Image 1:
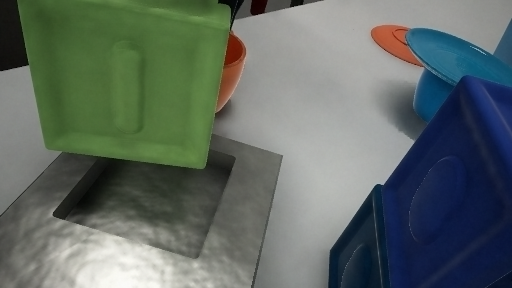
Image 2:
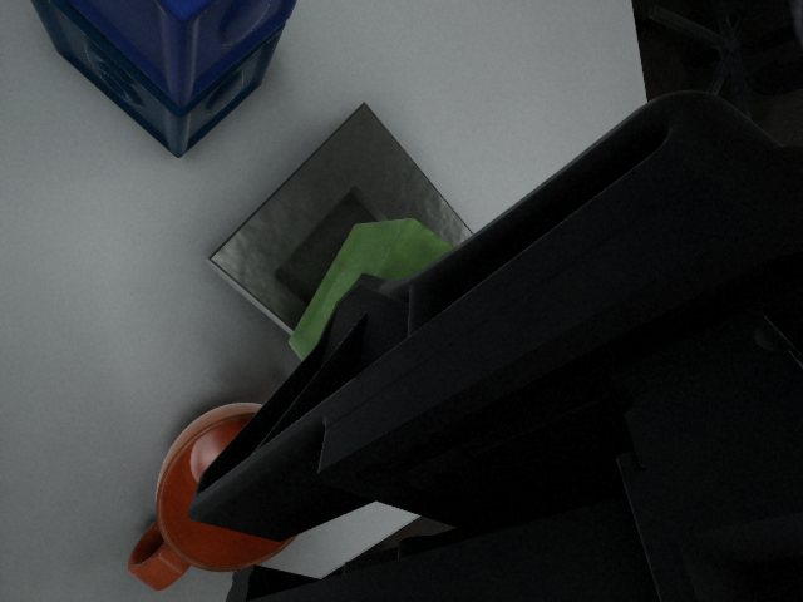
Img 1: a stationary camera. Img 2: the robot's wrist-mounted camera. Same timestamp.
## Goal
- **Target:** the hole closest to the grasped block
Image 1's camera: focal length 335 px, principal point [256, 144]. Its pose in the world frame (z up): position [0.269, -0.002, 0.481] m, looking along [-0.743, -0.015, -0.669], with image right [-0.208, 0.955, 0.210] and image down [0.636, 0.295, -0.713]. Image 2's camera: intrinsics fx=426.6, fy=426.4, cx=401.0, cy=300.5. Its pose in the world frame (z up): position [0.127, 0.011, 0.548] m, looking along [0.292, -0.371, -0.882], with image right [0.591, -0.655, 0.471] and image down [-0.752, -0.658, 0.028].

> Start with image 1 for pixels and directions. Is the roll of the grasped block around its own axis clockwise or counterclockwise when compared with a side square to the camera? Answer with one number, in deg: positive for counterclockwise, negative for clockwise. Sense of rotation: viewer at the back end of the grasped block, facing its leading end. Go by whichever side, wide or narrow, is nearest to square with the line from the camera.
-11
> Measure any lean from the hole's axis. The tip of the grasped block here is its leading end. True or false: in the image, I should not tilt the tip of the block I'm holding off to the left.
True
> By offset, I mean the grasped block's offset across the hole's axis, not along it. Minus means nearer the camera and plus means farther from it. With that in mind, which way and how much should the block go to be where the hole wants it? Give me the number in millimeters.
-17.4 mm
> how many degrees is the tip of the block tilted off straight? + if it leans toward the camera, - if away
+7°
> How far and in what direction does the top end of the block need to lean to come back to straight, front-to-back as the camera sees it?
7° toward the camera
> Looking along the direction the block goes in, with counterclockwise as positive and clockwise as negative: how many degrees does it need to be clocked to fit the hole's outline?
-13°
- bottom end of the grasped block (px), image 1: [144, 120]
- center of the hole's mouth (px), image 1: [157, 182]
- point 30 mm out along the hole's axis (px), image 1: [158, 129]
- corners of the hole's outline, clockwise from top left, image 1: [127, 123], [236, 157], [197, 261], [50, 215]
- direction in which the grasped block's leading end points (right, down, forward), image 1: [-0.21, 0.79, 0.57]
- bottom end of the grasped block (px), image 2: [376, 312]
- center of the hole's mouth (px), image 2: [359, 270]
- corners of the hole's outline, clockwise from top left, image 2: [356, 183], [433, 267], [363, 356], [271, 274]
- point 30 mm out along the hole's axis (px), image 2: [389, 268]
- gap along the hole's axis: 1.91 cm
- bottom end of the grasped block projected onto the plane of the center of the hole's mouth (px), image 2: [359, 310]
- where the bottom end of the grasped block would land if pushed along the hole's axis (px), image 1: [145, 152]
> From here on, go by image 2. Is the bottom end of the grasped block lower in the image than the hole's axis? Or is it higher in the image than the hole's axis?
lower
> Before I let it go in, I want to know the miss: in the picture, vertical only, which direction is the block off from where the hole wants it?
Down
